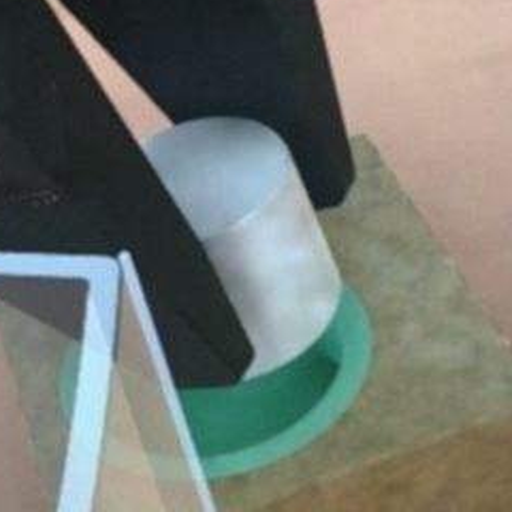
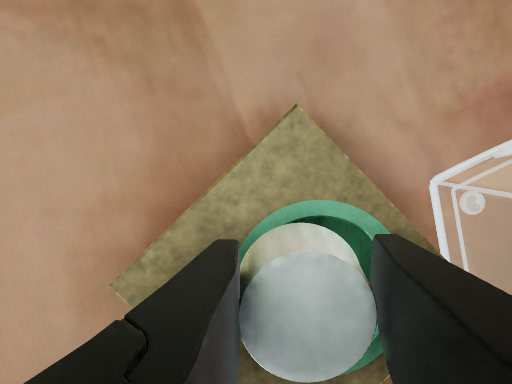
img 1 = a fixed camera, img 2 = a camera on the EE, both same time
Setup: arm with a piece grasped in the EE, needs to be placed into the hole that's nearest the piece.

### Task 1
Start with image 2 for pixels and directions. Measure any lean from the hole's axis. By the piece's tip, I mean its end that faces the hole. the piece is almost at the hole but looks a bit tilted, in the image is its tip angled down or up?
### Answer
its tip is angled up.
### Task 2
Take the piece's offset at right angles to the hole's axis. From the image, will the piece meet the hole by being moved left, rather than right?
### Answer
No
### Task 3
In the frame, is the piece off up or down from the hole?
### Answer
up
